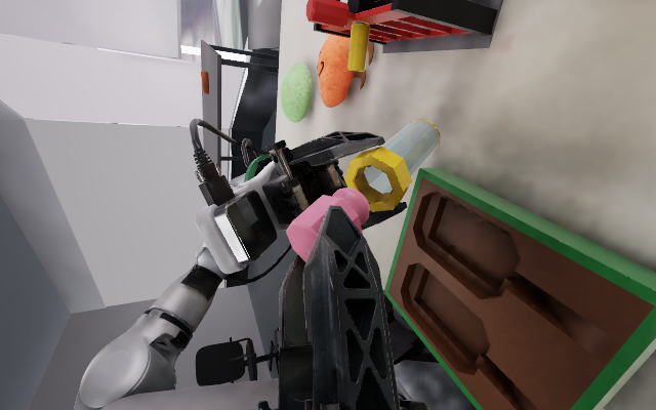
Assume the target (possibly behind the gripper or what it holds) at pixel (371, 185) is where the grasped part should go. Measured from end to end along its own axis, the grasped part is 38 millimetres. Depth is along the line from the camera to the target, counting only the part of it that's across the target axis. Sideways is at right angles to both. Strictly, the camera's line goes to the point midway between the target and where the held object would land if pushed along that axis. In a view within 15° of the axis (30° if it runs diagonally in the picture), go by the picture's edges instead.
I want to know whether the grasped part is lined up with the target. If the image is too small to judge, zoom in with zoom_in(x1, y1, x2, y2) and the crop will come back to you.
zoom_in(290, 120, 450, 280)
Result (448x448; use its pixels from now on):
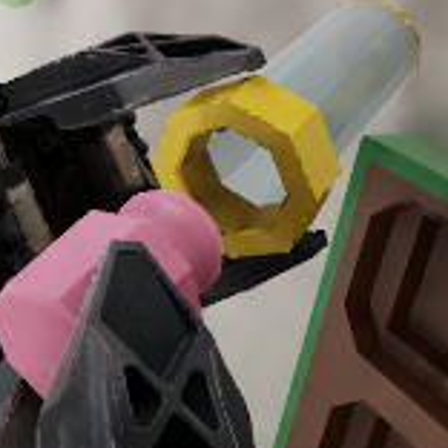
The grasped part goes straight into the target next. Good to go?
No. Tilt the grasped part's tail end 6.3° nearer to the camera, pivoting on its leading end. Shift the grasped part 1.6 mm further from the camera. Then slide it straight in.
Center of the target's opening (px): [229, 183]
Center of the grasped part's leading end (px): [180, 231]
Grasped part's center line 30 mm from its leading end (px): [82, 329]
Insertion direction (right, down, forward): [0.56, -0.49, 0.67]
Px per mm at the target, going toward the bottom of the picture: 4.8
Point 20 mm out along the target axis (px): [180, 230]
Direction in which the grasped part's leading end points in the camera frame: [0.60, -0.55, 0.58]
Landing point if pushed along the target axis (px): [234, 180]
